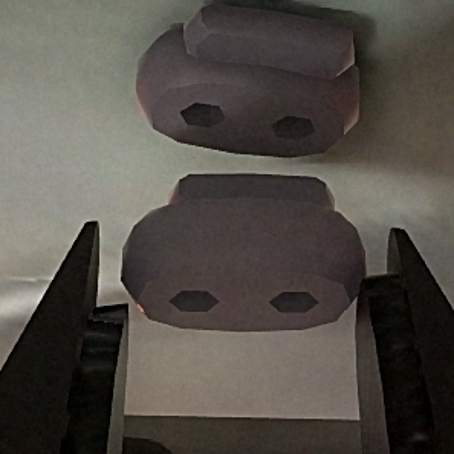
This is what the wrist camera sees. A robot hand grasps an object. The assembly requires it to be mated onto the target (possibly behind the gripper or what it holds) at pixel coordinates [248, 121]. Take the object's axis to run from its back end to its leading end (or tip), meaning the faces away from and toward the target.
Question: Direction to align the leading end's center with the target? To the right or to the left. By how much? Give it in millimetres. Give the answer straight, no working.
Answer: 0.2 mm right
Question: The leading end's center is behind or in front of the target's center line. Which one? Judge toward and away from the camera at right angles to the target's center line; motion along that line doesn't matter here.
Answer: Behind
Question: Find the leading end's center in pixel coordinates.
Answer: (244, 231)
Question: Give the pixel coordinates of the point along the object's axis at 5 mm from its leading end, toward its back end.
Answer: (244, 279)
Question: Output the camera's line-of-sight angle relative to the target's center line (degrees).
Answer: 57.3
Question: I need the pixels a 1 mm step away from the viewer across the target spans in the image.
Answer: 5.6
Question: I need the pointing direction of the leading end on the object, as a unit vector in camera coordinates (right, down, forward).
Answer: [-0.01, -0.76, 0.65]
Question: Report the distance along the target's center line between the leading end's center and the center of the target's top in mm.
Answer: 10.8 mm
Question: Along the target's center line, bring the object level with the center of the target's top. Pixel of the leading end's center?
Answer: (246, 132)
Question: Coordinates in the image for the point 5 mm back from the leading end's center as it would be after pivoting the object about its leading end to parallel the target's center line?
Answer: (243, 280)
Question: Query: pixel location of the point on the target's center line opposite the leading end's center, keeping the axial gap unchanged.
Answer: (246, 220)
